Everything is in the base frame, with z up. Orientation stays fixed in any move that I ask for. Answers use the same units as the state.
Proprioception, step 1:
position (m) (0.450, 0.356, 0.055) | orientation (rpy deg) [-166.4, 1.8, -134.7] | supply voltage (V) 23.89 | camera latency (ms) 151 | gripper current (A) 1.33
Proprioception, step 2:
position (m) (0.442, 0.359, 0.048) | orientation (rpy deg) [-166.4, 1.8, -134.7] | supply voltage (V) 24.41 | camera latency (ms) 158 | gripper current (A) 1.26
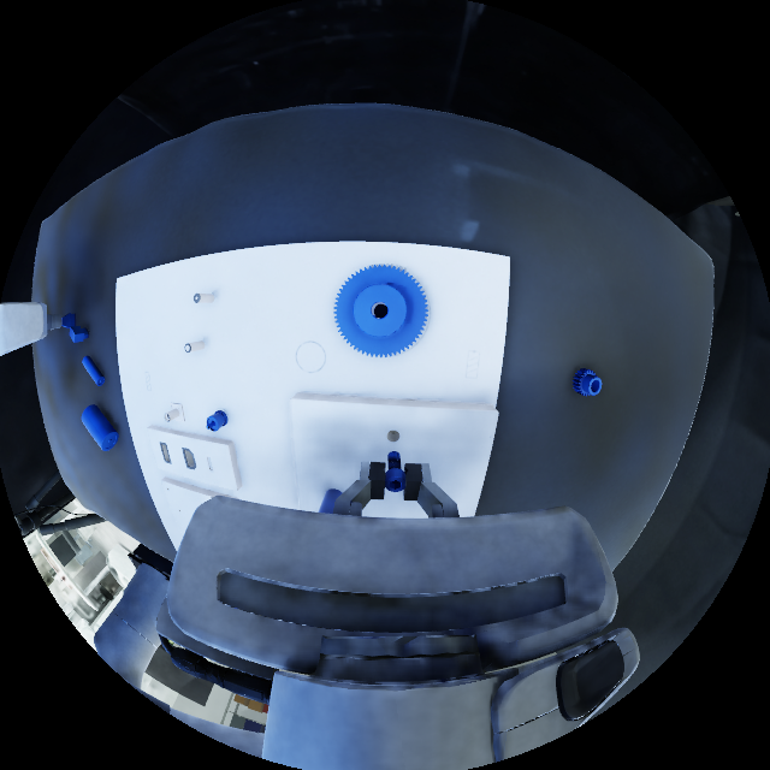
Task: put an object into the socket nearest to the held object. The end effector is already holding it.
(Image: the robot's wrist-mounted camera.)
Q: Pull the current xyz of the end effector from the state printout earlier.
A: (0.442, 0.359, 0.048)
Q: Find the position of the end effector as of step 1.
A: (0.450, 0.356, 0.055)
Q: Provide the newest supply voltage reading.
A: 24.41 V
